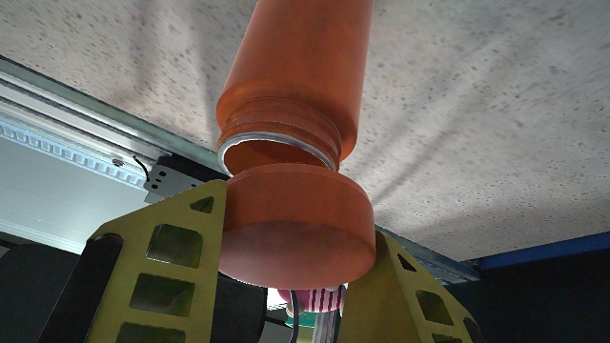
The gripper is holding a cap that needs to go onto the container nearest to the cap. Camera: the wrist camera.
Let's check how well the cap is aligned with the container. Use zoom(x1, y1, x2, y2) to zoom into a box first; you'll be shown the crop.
zoom(180, 43, 480, 343)
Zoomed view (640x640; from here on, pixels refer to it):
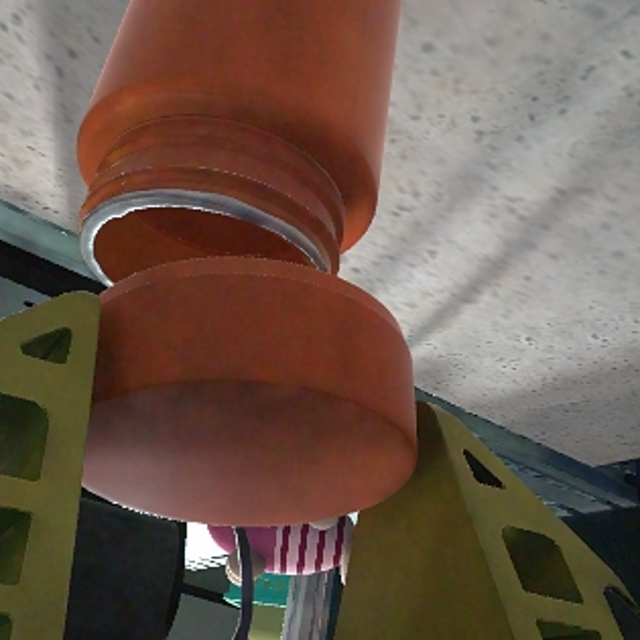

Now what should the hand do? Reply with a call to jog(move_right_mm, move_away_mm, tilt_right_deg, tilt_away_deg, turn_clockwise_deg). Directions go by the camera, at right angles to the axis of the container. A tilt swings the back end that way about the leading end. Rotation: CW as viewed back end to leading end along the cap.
jog(-8.7, -0.1, -8, 7, 0)

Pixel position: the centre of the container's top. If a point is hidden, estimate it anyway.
(203, 274)

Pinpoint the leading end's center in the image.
(241, 355)

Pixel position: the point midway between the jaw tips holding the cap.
(253, 364)

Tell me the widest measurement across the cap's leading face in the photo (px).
328 px

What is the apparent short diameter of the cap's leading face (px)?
170 px

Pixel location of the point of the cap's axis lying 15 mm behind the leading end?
(236, 446)

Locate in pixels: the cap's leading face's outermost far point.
(223, 425)

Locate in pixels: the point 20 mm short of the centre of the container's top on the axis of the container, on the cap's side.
(174, 388)

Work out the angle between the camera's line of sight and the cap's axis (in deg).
59°

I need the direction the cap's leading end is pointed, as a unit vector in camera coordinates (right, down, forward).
[0.03, -0.80, 0.60]

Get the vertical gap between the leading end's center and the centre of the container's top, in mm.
12 mm

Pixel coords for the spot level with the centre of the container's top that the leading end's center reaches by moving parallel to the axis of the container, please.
(255, 287)

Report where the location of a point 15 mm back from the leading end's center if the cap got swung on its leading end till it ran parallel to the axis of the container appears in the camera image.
(221, 448)
